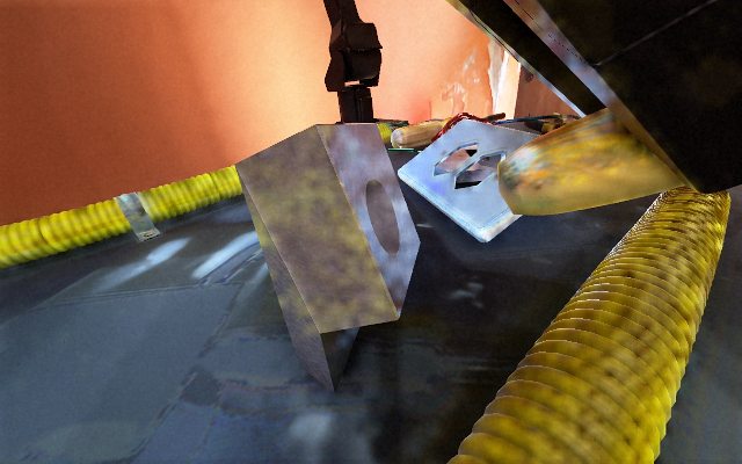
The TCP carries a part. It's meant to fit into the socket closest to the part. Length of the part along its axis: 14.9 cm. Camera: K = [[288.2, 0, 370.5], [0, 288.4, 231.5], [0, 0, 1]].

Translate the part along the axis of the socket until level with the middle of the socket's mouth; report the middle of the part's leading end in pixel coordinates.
(389, 224)
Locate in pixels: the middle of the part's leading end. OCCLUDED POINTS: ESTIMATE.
(498, 191)
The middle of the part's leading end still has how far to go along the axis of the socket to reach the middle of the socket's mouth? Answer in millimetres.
29.2 mm
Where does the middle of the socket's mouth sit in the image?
(384, 216)
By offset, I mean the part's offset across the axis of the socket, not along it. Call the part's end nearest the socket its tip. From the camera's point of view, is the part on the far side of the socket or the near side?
The far side
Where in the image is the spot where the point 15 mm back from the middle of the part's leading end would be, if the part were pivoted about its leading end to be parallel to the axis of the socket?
(568, 169)
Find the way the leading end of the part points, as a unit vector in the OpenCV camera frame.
[-0.89, 0.28, 0.36]
